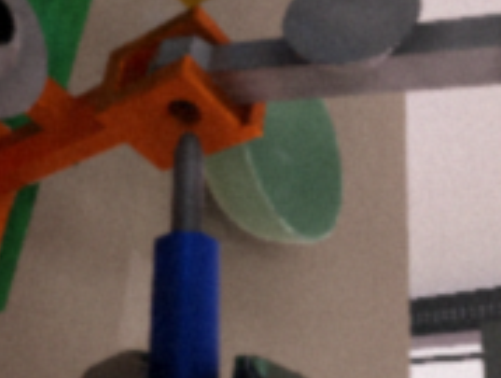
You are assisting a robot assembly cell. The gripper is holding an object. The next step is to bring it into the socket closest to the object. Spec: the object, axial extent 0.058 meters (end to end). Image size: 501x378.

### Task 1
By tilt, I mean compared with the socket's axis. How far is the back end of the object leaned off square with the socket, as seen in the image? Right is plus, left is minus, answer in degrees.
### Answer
8°
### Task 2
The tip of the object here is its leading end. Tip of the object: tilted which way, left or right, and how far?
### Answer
8° to the left
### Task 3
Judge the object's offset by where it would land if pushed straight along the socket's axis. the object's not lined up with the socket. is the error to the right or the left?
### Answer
to the right
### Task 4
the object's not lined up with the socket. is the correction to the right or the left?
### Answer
to the left
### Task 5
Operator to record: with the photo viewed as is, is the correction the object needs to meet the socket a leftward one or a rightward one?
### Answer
Leftward
